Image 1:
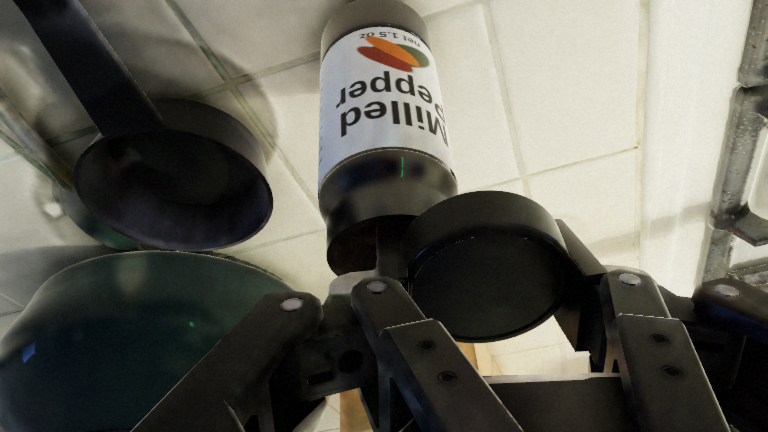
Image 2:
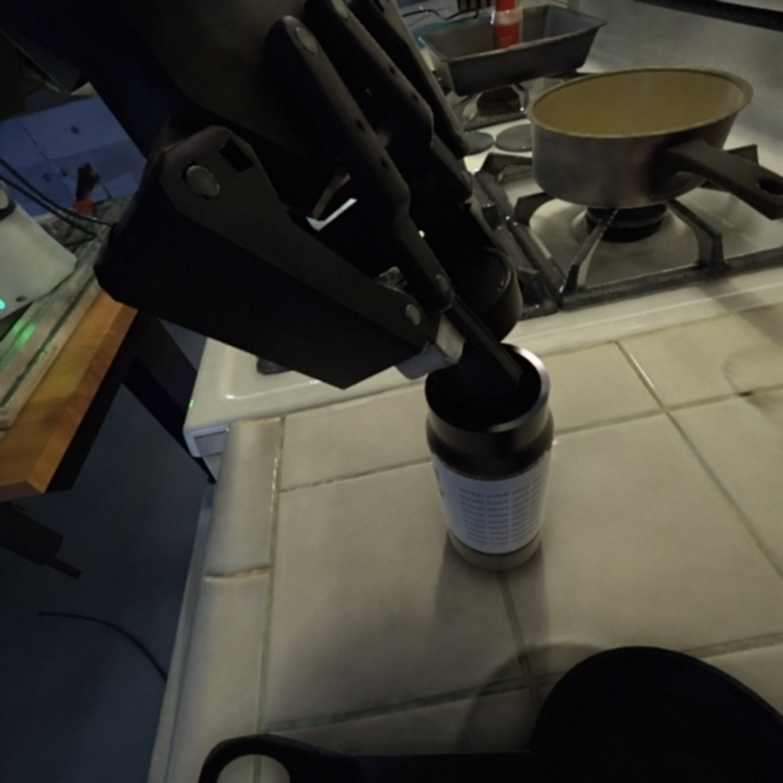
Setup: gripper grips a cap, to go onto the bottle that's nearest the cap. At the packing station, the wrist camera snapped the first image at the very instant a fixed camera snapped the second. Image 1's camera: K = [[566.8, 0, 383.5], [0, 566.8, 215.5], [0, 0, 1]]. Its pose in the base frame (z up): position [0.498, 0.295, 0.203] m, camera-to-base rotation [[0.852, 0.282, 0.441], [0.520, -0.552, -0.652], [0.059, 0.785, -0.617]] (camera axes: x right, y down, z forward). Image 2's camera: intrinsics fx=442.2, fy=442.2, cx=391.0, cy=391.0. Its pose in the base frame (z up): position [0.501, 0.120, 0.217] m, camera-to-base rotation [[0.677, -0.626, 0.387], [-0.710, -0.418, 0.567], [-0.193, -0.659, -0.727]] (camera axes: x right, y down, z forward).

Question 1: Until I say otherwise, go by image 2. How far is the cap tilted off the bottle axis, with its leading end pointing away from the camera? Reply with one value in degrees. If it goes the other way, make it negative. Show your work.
Leading end at (457, 318)
10 mm back along its center line: (448, 296)
If it were straight, that would be at (454, 294)
The difference has a component of 0.0 px towards the camera
At about 1.82 px/mm, that's 0.0 / 1.82 = 0.0 mm
Its rear end leans asin(0.0 / 10) = 0° that way
Final answer: 0
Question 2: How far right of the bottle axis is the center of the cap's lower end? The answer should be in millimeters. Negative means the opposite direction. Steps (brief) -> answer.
Leading end at (457, 318), bottle at (485, 383)
Gap along the axis ≈ 8.1 mm
Pushed straight on, it lands at (459, 335)
Its miss has a component of 21.8 px left
Scale that way ≈ 2.98 px/mm
Offset = 21.8 / 2.98 = 7.3 mm
Final answer: -7.3
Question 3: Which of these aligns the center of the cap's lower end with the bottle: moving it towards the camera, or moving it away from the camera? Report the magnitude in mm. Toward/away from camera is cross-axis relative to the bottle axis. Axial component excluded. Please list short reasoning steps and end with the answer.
Image 2: leading end at (457, 318), bottle at (485, 383)
Image 1: leading end at (478, 253), bottle at (393, 255)
Let g be the gap along the axis, d the offset away from image 2's camera, and s the offset to the right in image 2
s ≈ -7.3 mm
In image 2 it looks 23.1 mm out along the axis: 0.67 g + 0.74 d + 0.03 s = 23.1
In image 1 it looks 23.3 mm across the axis (right is positive): 1.0 d + 0.09 s = 23.3
Solving: g = 8.3 mm, d = 24.0 mm
Final answer: towards, 24.0 mm
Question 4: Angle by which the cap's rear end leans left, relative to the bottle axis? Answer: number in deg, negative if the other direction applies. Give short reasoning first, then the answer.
Leading end at (457, 318)
10 mm back along its center line: (448, 296)
If it were straight, that would be at (454, 294)
The difference has a component of 6.4 px left
At about 3.05 px/mm, that's 6.4 / 3.05 = 2.1 mm
Its rear end leans asin(2.1 / 10) = 12° that way, so its leading end points right
Final answer: 12
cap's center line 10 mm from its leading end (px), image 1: (484, 280)
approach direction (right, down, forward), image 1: [-0.06, -0.79, 0.62]
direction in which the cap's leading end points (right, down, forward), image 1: [-0.03, -0.64, 0.77]
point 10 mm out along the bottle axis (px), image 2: (484, 361)
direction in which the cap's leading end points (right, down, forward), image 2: [0.39, 0.63, 0.67]
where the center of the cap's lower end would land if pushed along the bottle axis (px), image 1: (473, 230)
